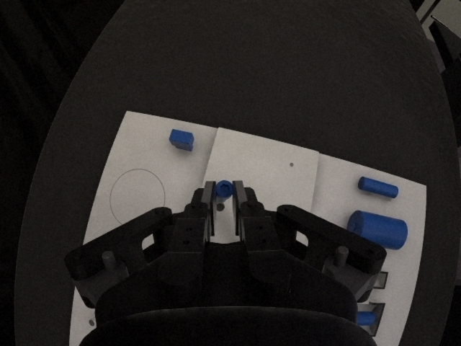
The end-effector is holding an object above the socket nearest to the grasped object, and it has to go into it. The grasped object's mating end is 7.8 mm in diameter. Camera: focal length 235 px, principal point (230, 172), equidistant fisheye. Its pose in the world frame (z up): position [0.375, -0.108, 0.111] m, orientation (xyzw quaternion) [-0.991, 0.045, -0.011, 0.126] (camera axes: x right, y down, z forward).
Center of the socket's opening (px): (219, 206)
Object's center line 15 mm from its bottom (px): (223, 193)
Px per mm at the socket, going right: 1.1
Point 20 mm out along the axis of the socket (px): (218, 203)
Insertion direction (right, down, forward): [-0.01, 0.25, 0.97]
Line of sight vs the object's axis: 14 deg
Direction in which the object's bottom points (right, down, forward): [-0.11, 0.34, 0.93]
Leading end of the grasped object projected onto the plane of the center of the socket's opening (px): (222, 202)
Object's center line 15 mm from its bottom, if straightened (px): (221, 195)
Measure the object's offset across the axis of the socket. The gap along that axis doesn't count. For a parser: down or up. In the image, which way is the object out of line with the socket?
up
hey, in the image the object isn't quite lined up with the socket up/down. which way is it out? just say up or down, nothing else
up
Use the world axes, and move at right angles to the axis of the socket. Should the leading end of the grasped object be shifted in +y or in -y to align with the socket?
-y
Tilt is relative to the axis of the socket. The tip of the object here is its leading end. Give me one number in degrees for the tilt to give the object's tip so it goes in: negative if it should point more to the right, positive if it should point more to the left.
-6°
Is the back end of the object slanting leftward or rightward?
It slants rightward.
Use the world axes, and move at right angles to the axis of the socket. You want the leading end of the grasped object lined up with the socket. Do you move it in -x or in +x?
-x
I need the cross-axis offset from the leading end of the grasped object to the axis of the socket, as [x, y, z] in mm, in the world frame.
[-2.9, -3.4, 0.0]
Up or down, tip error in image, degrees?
Down 5°
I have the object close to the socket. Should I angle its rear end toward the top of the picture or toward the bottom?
Bottom
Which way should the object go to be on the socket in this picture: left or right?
left
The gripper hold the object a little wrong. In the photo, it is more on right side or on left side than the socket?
Right side
